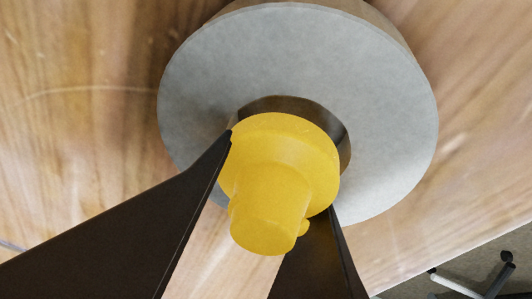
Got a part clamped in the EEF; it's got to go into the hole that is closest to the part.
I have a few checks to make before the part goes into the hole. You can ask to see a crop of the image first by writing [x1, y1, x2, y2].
[100, 10, 380, 290]
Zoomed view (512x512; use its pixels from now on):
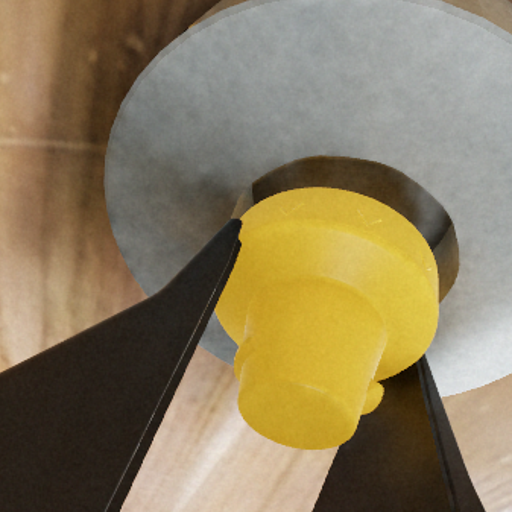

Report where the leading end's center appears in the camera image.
x=328, y=277

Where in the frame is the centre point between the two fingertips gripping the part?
x=317, y=308

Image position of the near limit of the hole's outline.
x=361, y=157

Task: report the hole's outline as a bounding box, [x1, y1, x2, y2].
[227, 155, 459, 336]

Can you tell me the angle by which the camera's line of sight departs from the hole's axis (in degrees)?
41 deg

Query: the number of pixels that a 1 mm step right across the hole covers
5.3

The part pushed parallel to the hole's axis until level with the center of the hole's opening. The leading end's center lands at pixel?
x=329, y=271

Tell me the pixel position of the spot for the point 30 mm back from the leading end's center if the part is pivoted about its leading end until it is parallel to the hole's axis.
x=298, y=415

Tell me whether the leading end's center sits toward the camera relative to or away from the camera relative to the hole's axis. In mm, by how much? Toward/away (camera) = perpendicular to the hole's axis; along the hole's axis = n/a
away, 3.8 mm

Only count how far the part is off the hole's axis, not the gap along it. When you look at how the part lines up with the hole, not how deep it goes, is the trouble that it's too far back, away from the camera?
Yes

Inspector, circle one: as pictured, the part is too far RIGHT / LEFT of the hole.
Left
